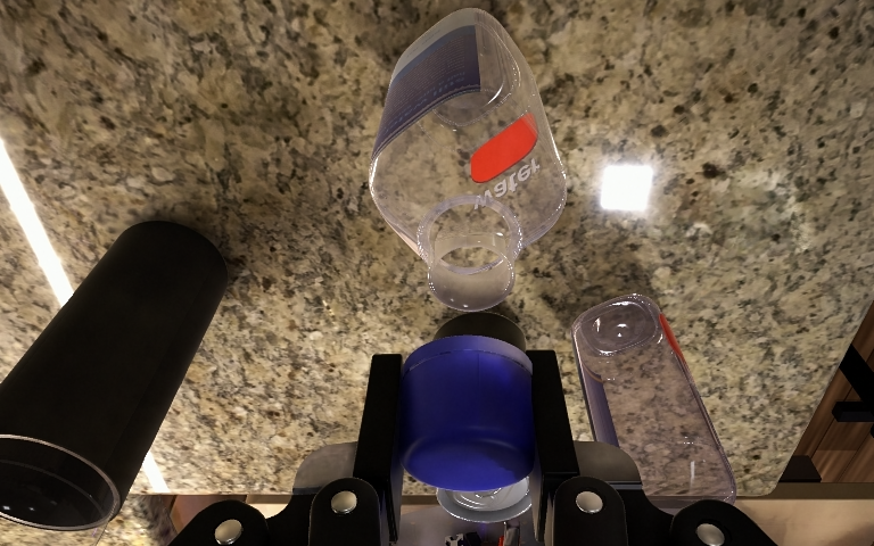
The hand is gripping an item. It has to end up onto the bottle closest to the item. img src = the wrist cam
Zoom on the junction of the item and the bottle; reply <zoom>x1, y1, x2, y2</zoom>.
<zoom>310, 156, 700, 546</zoom>
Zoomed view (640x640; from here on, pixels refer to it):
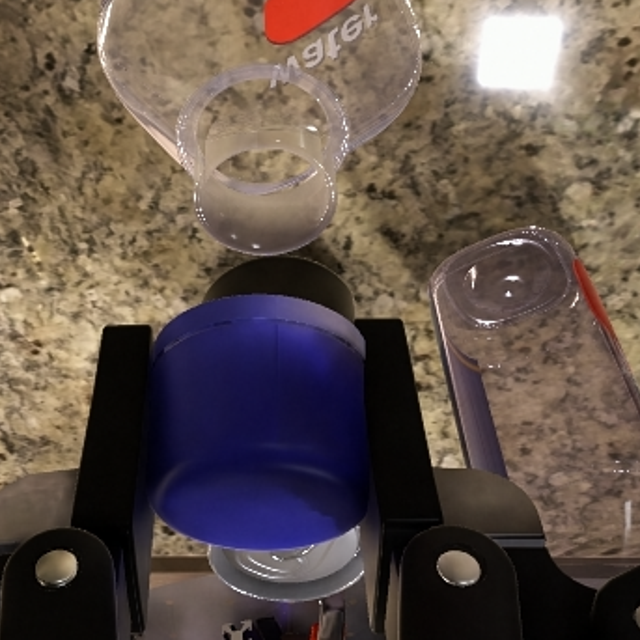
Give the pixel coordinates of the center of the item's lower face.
[259, 355]
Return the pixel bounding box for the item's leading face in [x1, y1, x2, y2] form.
[153, 293, 366, 409]
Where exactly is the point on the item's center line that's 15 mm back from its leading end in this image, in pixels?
[260, 451]
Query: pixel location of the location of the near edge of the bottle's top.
[262, 139]
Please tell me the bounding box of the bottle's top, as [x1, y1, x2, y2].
[193, 140, 337, 255]
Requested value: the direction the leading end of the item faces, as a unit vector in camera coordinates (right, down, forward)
[0.03, -0.75, 0.67]
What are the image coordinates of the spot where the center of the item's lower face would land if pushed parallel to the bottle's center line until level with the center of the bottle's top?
[255, 198]
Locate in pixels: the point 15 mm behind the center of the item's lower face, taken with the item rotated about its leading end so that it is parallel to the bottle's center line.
[262, 439]
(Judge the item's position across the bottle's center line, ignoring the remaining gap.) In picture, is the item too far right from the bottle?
No
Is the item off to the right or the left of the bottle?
It's off to the left.
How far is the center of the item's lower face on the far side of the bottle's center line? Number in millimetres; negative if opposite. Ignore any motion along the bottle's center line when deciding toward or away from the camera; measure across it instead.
-0.5
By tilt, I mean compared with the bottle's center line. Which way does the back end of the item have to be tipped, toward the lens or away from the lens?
Toward the lens
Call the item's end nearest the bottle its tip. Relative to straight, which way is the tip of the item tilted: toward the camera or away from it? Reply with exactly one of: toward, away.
toward
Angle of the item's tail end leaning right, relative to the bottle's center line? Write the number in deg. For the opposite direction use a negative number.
-1
